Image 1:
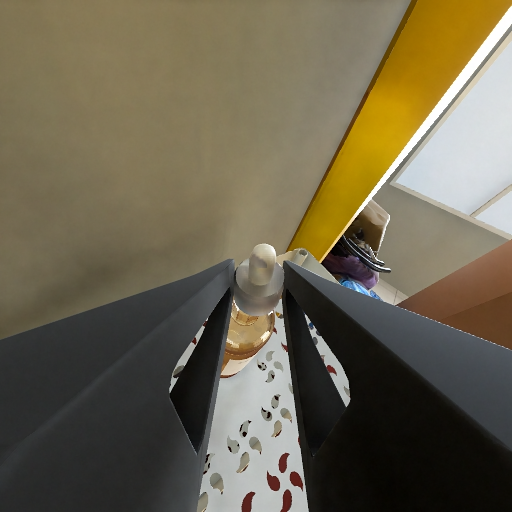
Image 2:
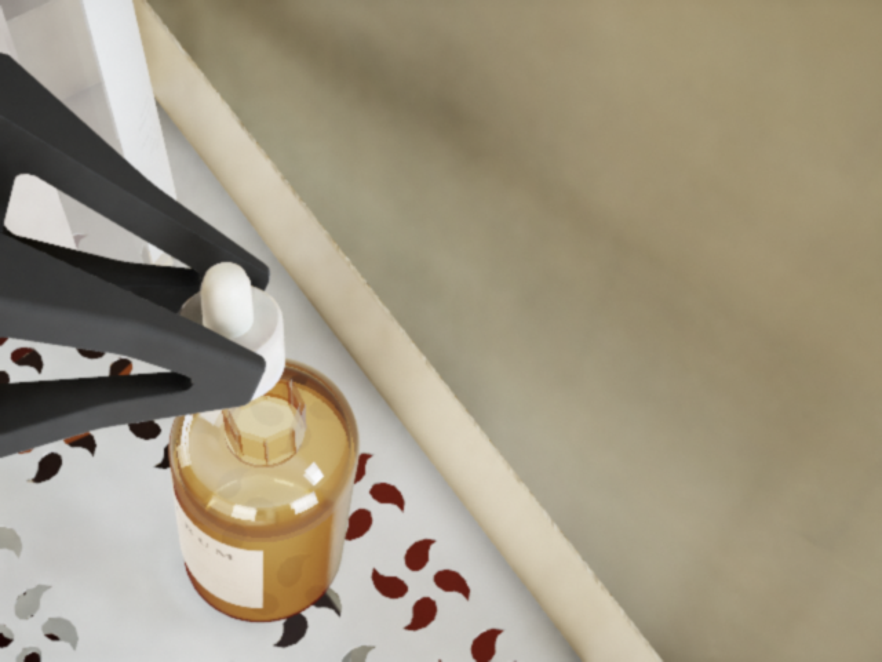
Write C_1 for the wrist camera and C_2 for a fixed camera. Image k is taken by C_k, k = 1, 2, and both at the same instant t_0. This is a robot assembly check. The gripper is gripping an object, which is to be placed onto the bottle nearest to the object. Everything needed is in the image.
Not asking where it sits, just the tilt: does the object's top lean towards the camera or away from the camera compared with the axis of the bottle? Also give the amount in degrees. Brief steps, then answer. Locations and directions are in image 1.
Lower end at (256, 293)
30 mm back along its center line: (258, 257)
If it were straight, that would be at (273, 255)
The difference has a component of 5.9 px towards the camera
At about 1.8 px/mm, that's 5.9 / 1.8 = 3.3 mm
Its top leans asin(3.3 / 30) = 6° that way, so its lower end points away from the camera
Final answer: Towards, 6°
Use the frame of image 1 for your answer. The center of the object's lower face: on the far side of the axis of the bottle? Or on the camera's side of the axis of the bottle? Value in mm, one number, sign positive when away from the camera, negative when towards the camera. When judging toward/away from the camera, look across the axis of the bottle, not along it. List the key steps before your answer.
Image 1: lower end at (256, 293), bottle at (249, 301)
Image 2: lower end at (232, 363), bottle at (263, 406)
Let g be the gap along the axis, d the offset away from image 1's camera, and s the offset to the right in image 1
s ≈ 2.1 mm
In image 1 it looks 5.4 mm out along the axis: 0.48 g + 0.88 d - 0.02 s = 5.4
In image 2 it looks 10.6 mm out along the axis: 0.45 g - 0.36 d - 0.82 s = 10.6
Solving: g = 22.5 mm, d = -6.1 mm
Final answer: -6.1
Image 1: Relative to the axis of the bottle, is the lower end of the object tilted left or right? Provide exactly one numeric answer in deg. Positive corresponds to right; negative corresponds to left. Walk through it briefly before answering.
Lower end at (256, 293)
30 mm back along its center line: (258, 257)
If it were straight, that would be at (273, 255)
The difference has a component of 12.8 px left
At about 2.54 px/mm, that's 12.8 / 2.54 = 5.0 mm
Its top leans asin(5.0 / 30) = 10° that way, so its lower end points right
Final answer: 10
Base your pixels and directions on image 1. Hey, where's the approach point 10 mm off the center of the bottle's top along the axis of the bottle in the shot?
(252, 294)
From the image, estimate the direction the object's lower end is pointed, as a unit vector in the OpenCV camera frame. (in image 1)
[-0.02, 0.64, 0.77]
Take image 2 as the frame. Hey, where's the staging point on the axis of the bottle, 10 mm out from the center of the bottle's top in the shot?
(262, 387)
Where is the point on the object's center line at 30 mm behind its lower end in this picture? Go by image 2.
(218, 274)
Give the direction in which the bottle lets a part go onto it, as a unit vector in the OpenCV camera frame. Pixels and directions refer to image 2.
[-0.06, 0.49, 0.87]
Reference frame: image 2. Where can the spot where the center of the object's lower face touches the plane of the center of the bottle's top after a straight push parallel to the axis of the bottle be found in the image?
(237, 406)
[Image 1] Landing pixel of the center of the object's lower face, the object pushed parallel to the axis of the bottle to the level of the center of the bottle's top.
(249, 311)
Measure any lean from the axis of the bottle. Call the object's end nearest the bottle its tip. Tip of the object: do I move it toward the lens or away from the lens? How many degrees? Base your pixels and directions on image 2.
Away from the lens, 11°
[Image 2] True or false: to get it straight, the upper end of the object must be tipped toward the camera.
True
